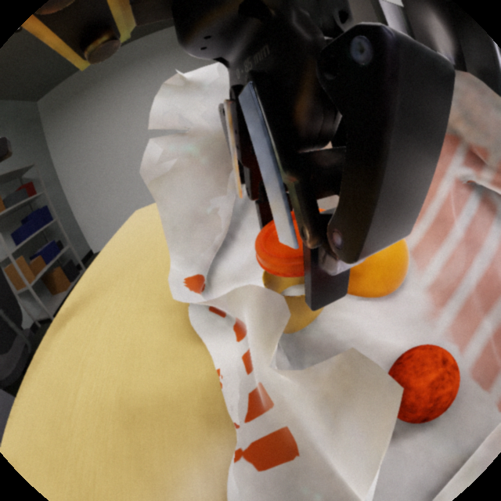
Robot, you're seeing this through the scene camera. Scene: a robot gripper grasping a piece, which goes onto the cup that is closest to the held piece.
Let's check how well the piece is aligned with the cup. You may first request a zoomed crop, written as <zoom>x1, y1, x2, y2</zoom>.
<zoom>220, 190, 400, 370</zoom>
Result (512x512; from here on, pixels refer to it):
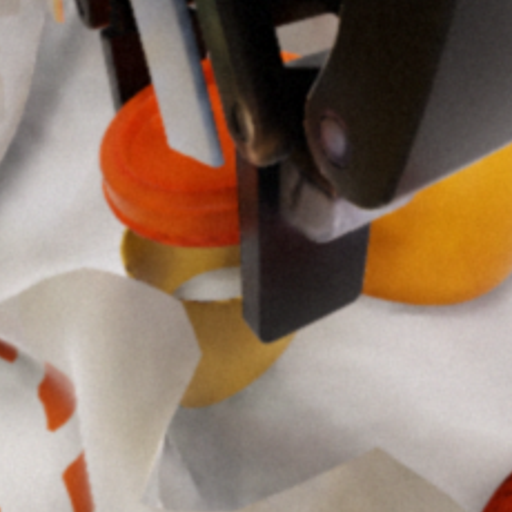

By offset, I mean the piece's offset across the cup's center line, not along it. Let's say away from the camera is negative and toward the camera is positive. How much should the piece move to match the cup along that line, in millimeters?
-5.0 mm

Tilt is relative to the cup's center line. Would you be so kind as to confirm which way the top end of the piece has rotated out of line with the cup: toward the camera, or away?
Toward

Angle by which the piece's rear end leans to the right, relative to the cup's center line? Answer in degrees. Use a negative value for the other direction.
-6

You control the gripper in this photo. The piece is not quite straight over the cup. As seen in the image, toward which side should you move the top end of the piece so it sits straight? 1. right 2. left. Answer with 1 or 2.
1

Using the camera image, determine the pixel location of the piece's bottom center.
(231, 150)

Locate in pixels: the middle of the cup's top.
(219, 229)

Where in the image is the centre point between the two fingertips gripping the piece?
(228, 239)

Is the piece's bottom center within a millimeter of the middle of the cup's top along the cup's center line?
No

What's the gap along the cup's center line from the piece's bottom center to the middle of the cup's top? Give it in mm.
22.3 mm

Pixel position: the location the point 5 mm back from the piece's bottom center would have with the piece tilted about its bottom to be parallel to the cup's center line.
(227, 127)

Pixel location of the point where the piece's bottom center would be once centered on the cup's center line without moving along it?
(204, 141)

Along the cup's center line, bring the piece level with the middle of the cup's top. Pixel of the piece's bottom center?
(243, 240)
